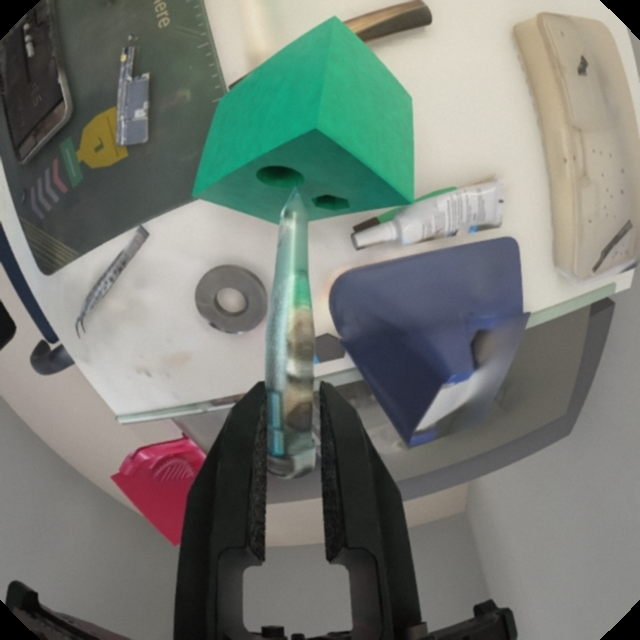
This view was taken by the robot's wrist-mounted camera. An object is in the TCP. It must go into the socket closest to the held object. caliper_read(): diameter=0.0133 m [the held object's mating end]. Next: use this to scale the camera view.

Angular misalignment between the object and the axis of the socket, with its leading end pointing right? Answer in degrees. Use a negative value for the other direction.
-5

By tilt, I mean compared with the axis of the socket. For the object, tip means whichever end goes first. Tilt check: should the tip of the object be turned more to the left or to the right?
right
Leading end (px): [295, 186]
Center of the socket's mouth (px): [280, 177]
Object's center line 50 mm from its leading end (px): [289, 353]
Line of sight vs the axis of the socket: 64°
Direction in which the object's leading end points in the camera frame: [0.04, -0.99, -0.12]
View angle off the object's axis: 71°
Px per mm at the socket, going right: 3.3
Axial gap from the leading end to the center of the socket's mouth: 2 mm
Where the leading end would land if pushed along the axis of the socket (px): [296, 178]
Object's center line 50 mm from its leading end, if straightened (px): [275, 355]
